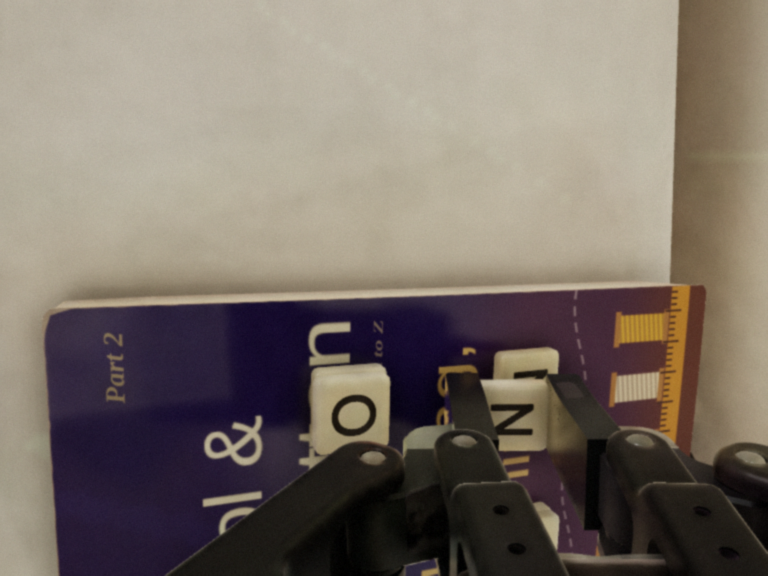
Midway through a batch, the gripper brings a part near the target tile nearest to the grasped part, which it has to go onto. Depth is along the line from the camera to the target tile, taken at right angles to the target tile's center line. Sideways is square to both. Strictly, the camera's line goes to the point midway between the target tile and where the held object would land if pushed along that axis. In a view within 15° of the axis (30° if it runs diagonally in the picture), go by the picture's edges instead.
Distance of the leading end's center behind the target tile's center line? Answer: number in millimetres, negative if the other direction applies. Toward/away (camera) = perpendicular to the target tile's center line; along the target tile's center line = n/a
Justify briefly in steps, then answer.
Leading end at (509, 412), target tile at (530, 385)
Gap along the axis ≈ 6.2 mm
Pushed straight on, it lands at (497, 404)
Its miss has a component of 19.2 px toward the viewer
Scale that way ≈ 2.95 px/mm
Offset = 19.2 / 2.95 = 6.5 mm
Final answer: -6.5
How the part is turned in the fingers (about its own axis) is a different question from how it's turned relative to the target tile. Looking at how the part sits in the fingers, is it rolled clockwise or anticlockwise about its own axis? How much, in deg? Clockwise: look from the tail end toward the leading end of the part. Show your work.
Across its leading end, its midline runs from (473, 412) to (545, 411)
Square in the fingers, that would run from (473, 411) to (545, 412)
So it's rolled about 1° anticlockwise
Final answer: anticlockwise, 1°
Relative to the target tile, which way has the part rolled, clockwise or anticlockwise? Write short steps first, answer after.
Across its leading end, its midline runs from (473, 412) to (545, 411)
Matched to the target tile, that would run from (473, 410) to (544, 413)
So it's rolled about 3° anticlockwise
Final answer: anticlockwise
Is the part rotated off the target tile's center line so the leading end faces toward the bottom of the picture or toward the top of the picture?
up
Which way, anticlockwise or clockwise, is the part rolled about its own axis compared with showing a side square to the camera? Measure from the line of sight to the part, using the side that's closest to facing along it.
clockwise
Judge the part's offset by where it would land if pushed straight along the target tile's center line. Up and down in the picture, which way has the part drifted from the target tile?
Down
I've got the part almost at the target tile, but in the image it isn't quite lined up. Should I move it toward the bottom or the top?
top
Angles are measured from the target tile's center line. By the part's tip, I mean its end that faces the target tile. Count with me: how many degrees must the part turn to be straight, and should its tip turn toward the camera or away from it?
16 degrees, toward the camera.
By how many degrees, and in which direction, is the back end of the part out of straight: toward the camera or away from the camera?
16°, toward the camera
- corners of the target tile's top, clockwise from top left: (501, 354), (561, 349), (557, 414), (498, 421)
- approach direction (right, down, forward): [-0.34, -0.15, 0.93]
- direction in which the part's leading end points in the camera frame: [0.03, -0.26, 0.97]
